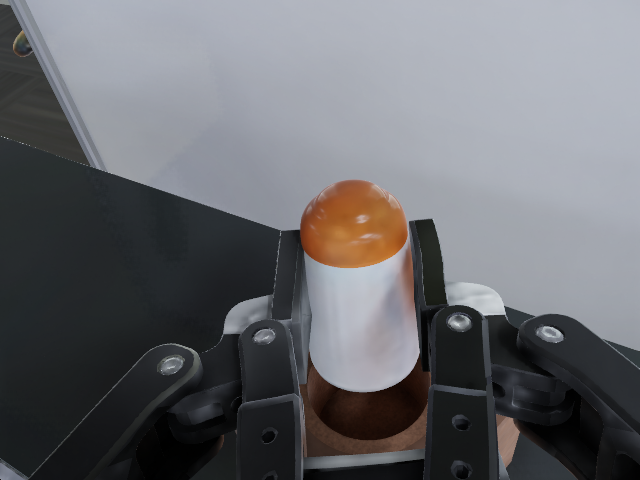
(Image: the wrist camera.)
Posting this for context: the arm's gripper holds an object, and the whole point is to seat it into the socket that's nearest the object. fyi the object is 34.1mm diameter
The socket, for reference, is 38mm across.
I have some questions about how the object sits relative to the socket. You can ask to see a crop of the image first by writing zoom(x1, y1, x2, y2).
zoom(190, 50, 580, 440)
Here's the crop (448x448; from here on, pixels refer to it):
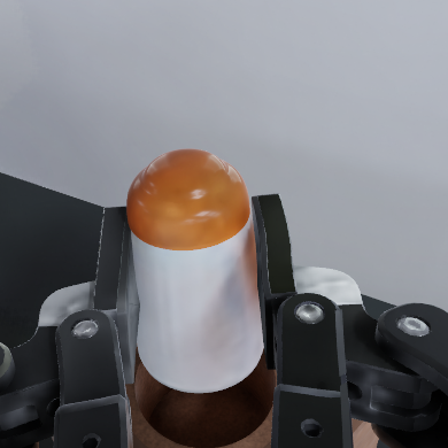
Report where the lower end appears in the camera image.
(201, 350)
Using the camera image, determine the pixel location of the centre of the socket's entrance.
(204, 381)
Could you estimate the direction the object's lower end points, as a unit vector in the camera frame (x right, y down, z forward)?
[0.11, 0.80, 0.58]
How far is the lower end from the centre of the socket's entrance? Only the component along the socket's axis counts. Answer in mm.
4 mm
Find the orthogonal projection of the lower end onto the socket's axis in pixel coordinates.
(204, 373)
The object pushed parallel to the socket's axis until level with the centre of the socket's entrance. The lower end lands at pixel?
(202, 358)
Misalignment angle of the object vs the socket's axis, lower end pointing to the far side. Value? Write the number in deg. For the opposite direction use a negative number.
-10
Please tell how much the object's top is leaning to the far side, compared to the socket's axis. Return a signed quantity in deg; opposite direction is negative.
10
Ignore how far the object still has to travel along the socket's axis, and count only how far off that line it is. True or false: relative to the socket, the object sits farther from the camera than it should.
True
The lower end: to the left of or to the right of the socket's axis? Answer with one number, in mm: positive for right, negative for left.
0
